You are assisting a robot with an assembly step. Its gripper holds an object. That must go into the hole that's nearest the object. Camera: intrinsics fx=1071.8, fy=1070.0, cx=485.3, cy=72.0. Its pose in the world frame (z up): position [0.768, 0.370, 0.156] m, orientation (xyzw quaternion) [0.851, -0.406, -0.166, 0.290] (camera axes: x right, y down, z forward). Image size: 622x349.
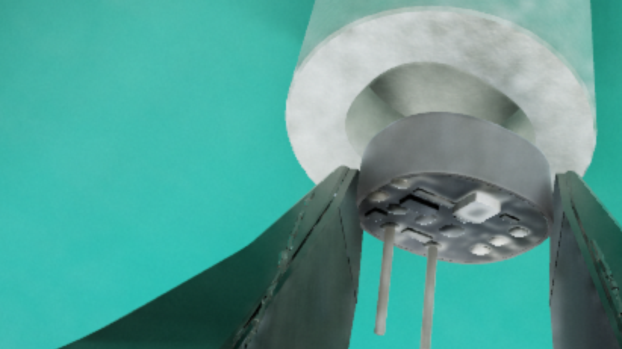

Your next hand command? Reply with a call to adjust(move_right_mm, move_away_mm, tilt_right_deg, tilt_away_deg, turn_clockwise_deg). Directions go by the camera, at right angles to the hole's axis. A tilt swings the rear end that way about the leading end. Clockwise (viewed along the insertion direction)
adjust(-2.9, 2.7, -2, -16, 0)
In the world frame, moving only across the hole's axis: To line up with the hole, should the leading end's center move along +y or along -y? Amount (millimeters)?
+y, 0.9 mm
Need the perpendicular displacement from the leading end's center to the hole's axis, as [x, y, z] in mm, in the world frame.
[-3.8, 0.9, 0.0]
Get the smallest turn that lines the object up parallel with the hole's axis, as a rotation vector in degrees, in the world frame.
[-10, 12, 0]
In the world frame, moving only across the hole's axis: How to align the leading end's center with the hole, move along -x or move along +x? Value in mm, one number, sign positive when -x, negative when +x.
3.8
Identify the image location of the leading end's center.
[457, 157]
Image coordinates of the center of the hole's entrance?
[440, 135]
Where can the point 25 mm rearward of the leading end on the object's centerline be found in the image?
[446, 322]
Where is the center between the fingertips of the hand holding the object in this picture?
[454, 159]
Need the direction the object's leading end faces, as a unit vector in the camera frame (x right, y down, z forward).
[0.04, -0.82, 0.57]
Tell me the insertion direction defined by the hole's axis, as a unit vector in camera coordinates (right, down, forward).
[0.05, -0.63, 0.78]
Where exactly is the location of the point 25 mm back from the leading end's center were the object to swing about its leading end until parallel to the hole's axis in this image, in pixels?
[444, 293]
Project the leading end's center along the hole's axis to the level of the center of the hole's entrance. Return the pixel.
[460, 123]
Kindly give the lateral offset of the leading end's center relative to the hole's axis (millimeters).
4.0 mm
